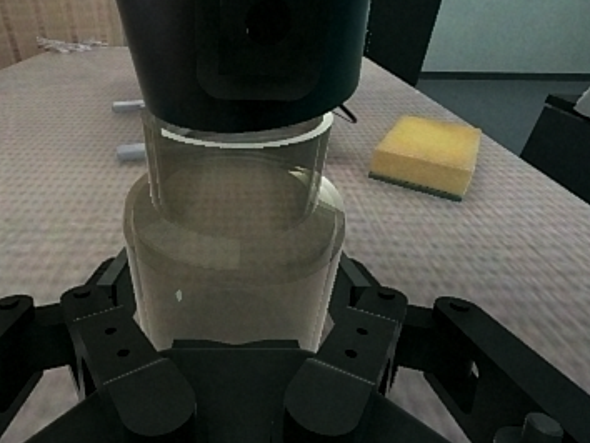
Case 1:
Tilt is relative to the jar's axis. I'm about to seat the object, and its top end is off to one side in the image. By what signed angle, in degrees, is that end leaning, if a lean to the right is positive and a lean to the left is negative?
-6°

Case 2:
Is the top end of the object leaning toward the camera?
Yes

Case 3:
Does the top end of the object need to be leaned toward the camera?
No

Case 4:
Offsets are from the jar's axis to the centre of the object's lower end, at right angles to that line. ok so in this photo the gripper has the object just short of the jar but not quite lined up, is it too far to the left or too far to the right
too far to the right
